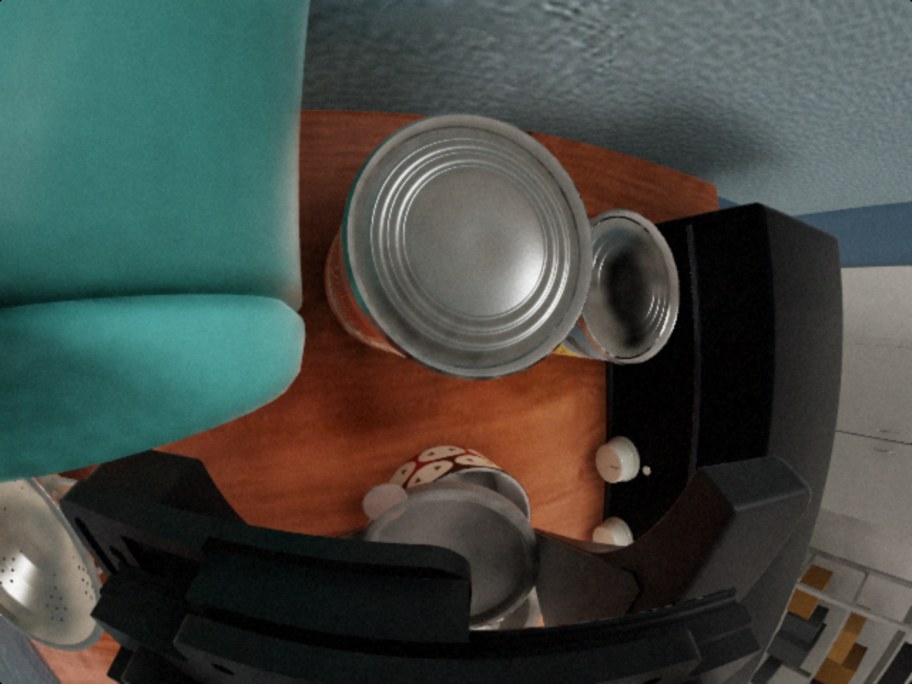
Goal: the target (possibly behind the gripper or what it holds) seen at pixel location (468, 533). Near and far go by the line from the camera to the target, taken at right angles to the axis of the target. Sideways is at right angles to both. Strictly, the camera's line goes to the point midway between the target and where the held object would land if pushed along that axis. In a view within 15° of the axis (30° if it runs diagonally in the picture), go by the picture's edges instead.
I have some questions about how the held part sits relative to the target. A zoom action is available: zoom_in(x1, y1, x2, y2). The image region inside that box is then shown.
zoom_in(260, 334, 610, 684)
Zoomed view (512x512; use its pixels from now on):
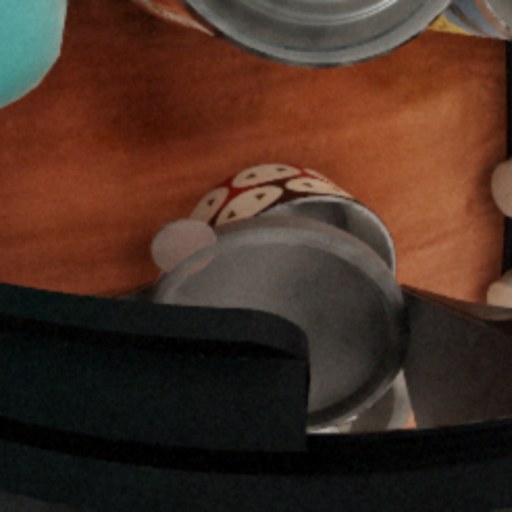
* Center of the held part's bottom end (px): [276, 326]
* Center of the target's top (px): [305, 292]
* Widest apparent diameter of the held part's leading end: 254 px
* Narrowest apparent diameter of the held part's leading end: 202 px
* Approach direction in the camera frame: [-0.37, -0.05, 0.93]
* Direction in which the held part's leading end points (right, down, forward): [0.01, -0.05, 1.00]
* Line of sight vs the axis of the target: 38.3 degrees
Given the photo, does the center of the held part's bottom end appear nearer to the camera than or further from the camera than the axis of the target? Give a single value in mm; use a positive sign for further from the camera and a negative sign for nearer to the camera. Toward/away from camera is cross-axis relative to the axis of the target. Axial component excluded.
-8.5
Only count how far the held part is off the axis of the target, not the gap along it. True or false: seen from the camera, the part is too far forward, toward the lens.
True
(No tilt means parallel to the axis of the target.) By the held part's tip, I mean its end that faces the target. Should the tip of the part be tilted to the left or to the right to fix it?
The tip should be tilted to the left.
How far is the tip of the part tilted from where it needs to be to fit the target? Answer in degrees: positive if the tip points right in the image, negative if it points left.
+18.8°
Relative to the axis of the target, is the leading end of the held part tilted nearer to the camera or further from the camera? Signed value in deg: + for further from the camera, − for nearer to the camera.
+11.6
